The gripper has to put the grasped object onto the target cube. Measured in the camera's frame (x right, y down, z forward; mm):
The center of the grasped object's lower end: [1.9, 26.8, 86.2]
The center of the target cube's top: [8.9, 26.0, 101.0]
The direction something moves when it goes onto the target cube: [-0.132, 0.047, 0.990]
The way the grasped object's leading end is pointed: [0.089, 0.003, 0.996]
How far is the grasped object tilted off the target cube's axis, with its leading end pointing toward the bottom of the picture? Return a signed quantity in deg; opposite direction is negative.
-2.5
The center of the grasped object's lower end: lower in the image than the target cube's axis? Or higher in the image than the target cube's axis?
Lower
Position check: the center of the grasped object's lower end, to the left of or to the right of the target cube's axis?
Left
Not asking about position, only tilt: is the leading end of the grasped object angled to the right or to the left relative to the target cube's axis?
Right
